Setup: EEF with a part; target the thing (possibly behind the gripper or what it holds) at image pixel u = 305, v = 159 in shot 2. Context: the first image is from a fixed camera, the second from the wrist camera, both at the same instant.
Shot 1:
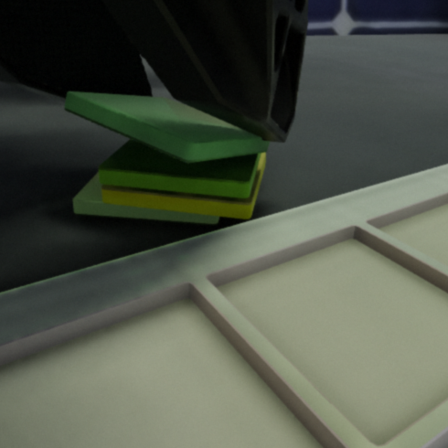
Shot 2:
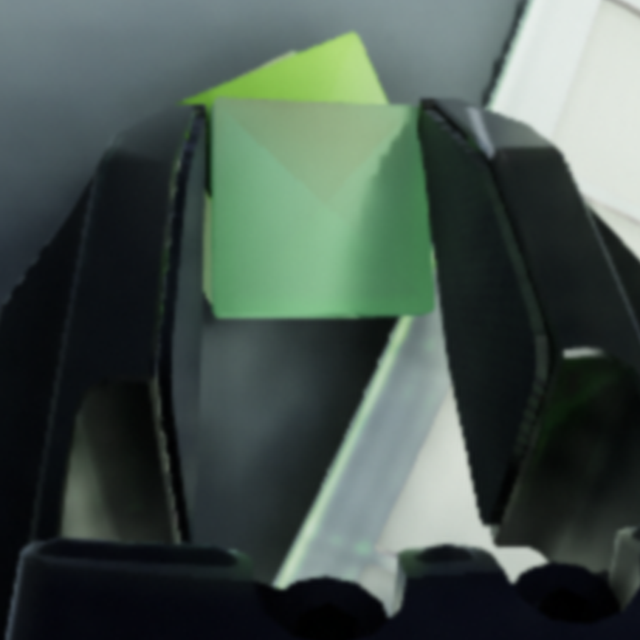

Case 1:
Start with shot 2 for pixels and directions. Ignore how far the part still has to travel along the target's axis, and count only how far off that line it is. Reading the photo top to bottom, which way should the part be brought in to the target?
Toward the top
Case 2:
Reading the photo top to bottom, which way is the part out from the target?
Toward the bottom
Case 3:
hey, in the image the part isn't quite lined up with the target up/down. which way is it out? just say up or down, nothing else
down
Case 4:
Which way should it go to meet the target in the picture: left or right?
Left
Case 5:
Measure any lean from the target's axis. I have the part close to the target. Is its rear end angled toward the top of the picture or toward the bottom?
Top
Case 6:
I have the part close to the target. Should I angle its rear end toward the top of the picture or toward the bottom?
Bottom
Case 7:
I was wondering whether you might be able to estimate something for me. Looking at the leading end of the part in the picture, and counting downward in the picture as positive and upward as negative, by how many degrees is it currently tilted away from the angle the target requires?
+12°
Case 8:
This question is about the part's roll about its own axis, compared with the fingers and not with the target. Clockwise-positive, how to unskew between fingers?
+2°
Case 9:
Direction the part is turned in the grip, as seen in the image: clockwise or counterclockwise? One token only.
counterclockwise
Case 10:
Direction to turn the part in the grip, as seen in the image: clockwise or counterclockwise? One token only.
clockwise
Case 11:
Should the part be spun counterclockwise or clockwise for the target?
Counterclockwise
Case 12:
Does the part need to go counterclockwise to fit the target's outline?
Yes
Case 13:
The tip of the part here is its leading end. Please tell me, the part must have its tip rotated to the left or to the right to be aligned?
To the right.
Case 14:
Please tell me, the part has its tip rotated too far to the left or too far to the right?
Too far to the left.
